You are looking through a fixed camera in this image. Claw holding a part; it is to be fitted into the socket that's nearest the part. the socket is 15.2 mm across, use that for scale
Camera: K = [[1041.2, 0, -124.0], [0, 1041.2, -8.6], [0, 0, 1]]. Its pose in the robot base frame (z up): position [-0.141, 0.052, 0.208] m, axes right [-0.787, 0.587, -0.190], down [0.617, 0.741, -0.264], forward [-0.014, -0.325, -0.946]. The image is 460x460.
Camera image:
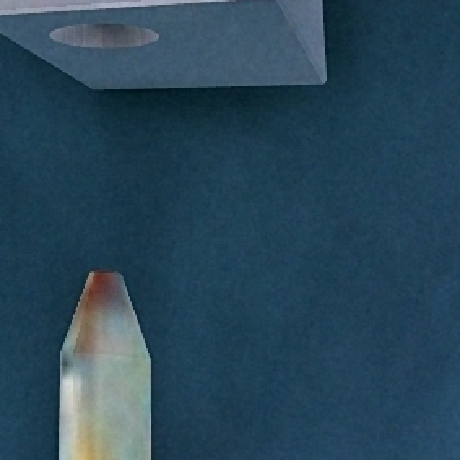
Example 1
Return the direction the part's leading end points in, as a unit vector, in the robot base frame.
[-0.65, -0.76, -0.09]

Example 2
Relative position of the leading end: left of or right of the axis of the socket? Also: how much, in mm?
0.4 mm right

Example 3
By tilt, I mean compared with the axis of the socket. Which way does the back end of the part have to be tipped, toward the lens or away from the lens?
Away from the lens

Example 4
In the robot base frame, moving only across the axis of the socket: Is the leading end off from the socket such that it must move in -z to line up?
no

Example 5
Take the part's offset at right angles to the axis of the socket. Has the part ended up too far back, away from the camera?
Yes

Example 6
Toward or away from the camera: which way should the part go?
Toward the camera

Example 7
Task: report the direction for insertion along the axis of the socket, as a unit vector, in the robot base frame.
[-0.65, -0.76, 0.00]

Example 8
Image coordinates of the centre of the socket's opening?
x=103, y=36

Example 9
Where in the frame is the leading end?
x=105, y=272

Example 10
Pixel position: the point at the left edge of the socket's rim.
x=49, y=35

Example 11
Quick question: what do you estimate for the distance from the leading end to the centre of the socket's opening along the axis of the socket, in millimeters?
32.3

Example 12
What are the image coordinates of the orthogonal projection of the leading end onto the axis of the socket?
x=102, y=271

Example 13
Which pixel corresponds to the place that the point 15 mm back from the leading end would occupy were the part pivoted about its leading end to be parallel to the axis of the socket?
x=105, y=390

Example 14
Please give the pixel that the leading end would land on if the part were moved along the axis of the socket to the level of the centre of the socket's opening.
x=106, y=39
